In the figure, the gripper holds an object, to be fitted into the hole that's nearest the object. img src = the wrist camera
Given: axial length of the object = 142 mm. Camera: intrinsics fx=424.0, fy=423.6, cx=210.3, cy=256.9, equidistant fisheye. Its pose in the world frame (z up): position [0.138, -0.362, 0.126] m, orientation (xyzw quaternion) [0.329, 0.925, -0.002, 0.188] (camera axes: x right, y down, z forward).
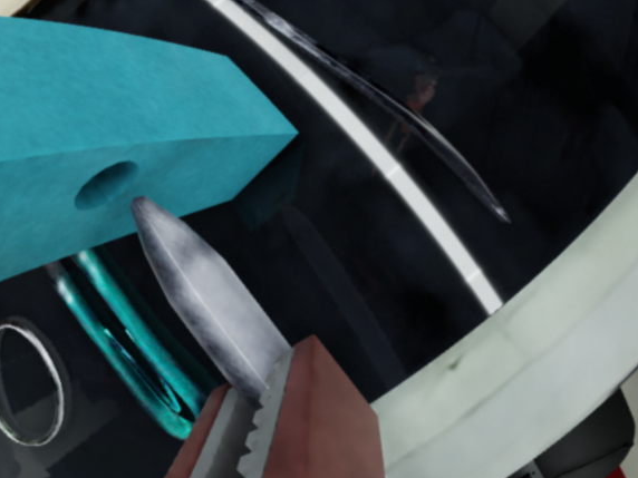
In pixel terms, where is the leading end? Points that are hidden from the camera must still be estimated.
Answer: [133, 196]
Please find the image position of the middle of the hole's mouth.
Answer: [107, 186]
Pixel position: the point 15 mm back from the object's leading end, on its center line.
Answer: [192, 274]
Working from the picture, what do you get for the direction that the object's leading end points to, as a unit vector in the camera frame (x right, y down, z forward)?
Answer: [-0.61, -0.80, 0.00]
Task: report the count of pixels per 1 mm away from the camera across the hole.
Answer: 2.7
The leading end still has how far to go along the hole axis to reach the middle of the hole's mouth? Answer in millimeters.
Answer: 2 mm
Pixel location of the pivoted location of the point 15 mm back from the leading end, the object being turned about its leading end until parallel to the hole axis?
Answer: [192, 273]
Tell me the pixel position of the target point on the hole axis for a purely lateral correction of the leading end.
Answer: [113, 194]
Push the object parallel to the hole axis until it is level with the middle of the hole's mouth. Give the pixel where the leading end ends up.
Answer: [127, 188]
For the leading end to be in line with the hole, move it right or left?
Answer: left
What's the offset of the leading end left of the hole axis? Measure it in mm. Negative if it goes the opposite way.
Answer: -2
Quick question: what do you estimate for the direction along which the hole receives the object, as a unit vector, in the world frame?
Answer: [0.00, -1.00, 0.00]
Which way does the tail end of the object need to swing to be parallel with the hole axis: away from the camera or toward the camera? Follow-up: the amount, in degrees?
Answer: 7.4 deg toward
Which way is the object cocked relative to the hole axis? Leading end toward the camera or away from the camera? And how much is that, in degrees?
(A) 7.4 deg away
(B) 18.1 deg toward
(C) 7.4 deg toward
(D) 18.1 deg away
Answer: C
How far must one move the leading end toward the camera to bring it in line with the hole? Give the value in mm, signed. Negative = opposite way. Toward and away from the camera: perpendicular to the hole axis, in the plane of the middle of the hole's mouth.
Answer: 6
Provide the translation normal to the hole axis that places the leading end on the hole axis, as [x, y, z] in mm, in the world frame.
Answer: [-0.3, 0.0, 6.0]
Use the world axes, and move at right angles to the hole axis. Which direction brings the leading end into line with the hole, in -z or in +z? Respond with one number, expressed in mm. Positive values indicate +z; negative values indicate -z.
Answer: 6
